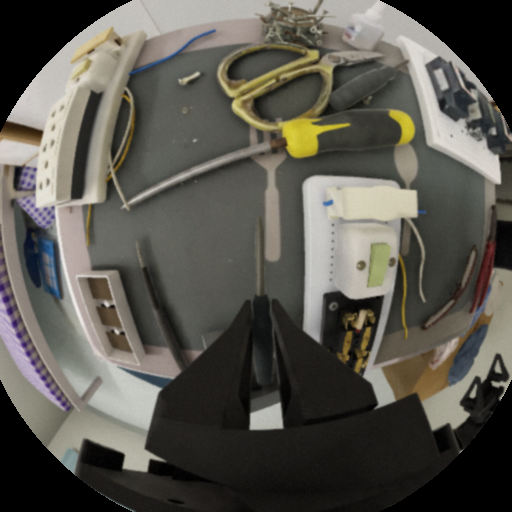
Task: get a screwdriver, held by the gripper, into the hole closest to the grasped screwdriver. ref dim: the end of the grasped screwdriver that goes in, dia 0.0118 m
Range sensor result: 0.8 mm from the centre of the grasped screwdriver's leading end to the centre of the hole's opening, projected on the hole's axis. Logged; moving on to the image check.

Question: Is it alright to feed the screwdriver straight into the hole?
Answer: Not yet. Tilt the screwdriver's back end 9° closer to the camera, pivoting on its leading end. Shift the screwdriver 7.0 mm left. Then push it straight in.
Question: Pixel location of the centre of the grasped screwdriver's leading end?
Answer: (265,382)
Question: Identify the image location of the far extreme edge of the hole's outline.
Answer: (254,376)
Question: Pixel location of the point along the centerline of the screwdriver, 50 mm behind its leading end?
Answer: (262,318)
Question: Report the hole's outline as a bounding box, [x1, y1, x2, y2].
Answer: [244, 376, 265, 391]
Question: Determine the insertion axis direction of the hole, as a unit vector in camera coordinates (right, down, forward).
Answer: [0.05, 0.97, 0.25]
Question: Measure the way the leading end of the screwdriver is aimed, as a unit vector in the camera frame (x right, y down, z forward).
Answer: [0.05, 0.99, 0.10]
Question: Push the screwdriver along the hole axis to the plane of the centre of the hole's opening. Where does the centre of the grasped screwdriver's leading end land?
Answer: (265,382)
